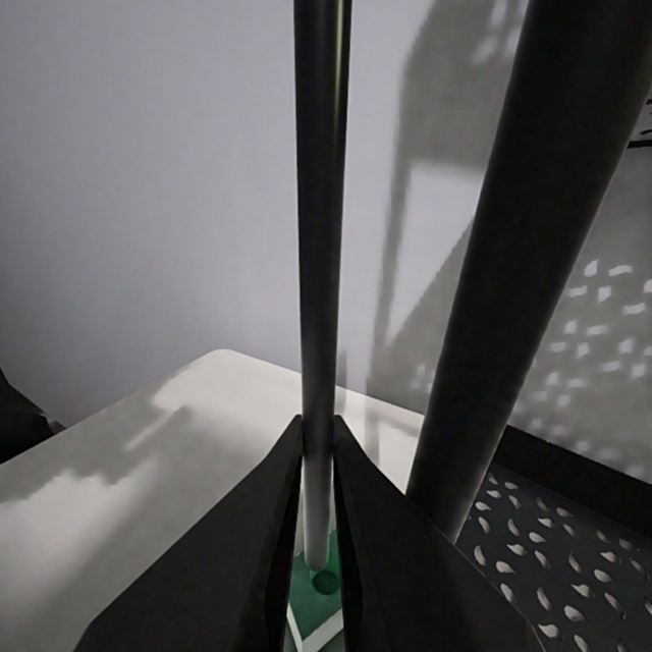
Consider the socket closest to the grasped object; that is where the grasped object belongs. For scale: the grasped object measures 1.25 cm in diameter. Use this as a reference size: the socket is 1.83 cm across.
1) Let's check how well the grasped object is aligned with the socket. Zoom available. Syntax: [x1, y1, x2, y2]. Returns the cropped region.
[260, 520, 390, 650]
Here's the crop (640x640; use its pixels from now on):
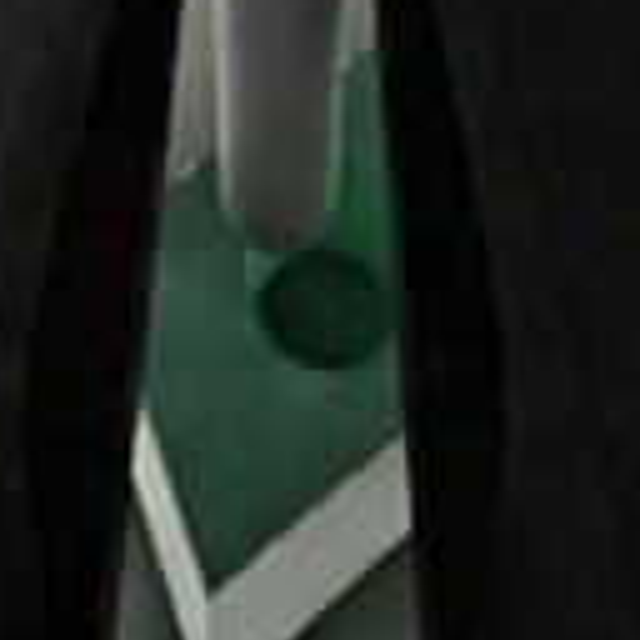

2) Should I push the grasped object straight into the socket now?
Not yet. Move the grasped object 6 mm to the right. Then guide it straight in.
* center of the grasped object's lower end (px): (279, 184)
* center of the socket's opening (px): (328, 258)
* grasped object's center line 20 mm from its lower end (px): (280, 74)
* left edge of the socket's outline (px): (246, 252)
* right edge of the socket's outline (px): (410, 264)
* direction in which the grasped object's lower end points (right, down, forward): [-0.02, 0.92, 0.39]
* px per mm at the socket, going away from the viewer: 11.6
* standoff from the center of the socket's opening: 12 mm
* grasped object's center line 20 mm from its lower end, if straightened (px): (282, 80)
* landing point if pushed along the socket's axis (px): (277, 242)
